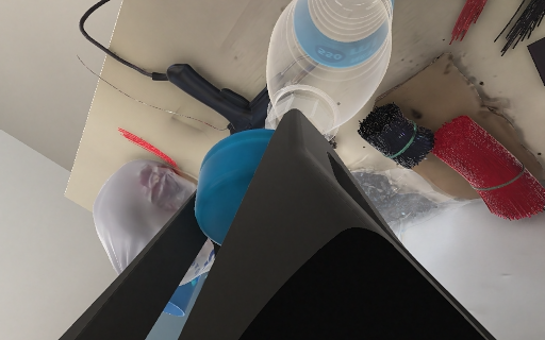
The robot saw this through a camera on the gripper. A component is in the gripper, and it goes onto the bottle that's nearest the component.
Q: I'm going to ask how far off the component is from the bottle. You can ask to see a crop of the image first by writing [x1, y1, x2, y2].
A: [140, 0, 440, 300]
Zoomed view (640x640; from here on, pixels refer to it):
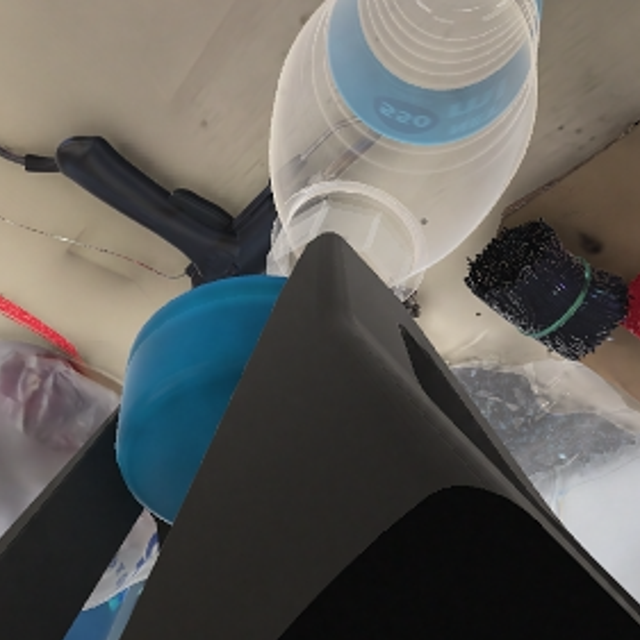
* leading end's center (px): (258,378)
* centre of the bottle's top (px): (331,294)
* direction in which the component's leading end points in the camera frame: [-0.06, -0.68, 0.73]
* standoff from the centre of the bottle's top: 37.5 mm
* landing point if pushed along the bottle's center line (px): (332,214)

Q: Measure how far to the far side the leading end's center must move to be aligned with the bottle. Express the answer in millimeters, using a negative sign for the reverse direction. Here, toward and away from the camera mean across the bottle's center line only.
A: 16.7

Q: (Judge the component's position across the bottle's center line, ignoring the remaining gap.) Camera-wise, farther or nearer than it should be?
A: Nearer

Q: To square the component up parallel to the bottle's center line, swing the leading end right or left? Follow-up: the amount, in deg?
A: right, 18.9 deg

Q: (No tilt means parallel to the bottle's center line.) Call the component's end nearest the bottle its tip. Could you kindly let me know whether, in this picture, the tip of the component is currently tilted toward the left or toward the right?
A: The tip is tilted toward the left.

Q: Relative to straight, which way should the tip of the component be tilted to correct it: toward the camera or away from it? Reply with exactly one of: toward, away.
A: toward
